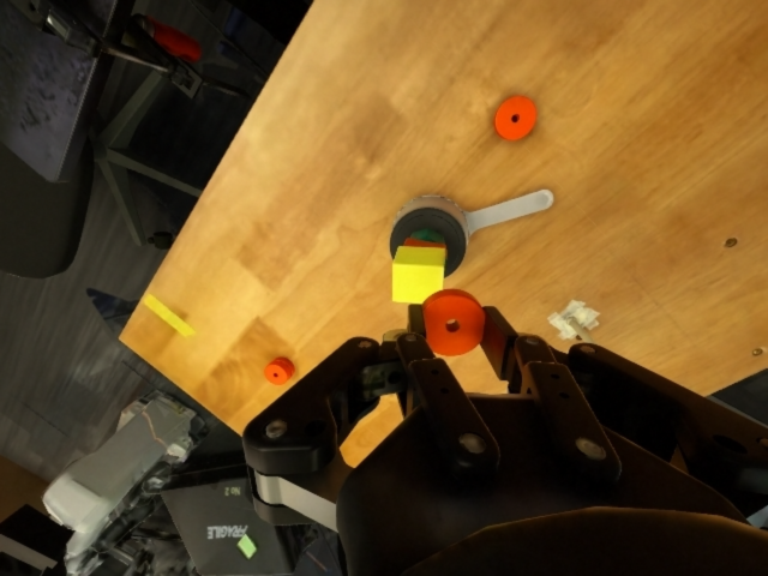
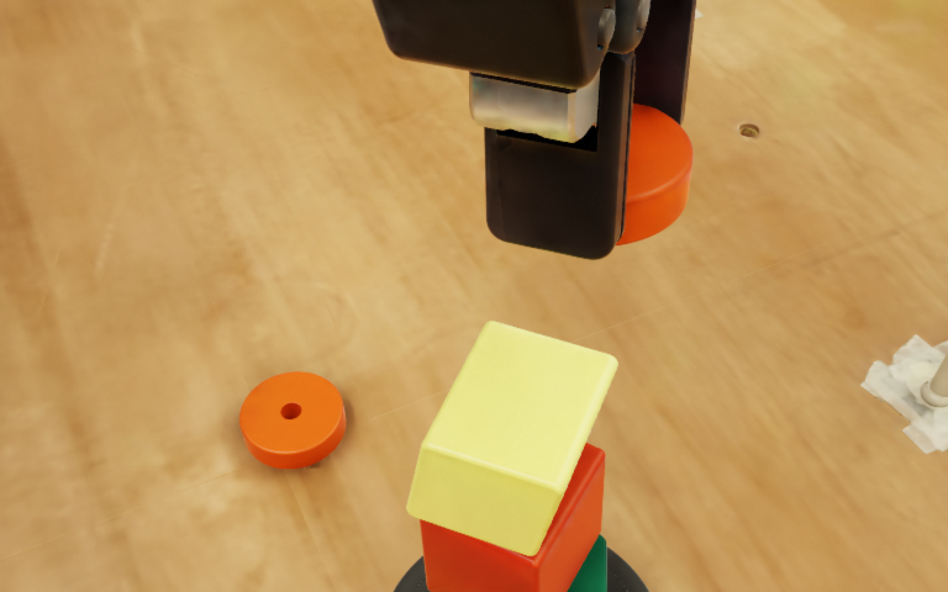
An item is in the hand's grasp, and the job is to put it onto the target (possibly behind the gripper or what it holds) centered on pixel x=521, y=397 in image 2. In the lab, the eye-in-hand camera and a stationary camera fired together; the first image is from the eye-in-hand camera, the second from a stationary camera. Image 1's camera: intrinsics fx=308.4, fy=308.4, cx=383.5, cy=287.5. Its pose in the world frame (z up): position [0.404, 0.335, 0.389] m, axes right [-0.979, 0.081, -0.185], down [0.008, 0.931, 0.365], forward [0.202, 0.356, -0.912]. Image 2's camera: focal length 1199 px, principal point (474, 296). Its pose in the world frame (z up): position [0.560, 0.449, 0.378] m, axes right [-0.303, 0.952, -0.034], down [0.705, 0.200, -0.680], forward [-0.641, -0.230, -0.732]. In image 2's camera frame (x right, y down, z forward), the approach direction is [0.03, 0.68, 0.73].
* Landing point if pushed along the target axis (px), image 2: (579, 325)
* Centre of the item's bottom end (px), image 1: (449, 318)
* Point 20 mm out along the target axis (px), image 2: (521, 328)
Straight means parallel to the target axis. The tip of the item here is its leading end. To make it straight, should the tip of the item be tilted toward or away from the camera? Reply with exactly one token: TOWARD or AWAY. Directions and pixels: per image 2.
AWAY
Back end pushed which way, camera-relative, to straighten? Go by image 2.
Toward the camera.
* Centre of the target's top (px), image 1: (417, 284)
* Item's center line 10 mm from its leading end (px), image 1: (452, 326)
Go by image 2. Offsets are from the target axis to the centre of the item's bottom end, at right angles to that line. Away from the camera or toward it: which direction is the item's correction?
Toward the camera.
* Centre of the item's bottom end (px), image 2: (585, 191)
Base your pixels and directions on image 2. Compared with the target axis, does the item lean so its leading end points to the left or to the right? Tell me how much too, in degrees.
1° left
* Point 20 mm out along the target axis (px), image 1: (414, 296)
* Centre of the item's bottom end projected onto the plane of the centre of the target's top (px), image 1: (449, 293)
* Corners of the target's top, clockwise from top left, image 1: (392, 263), (444, 266), (441, 305), (391, 302)
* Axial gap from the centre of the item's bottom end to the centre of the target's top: 36.7 mm
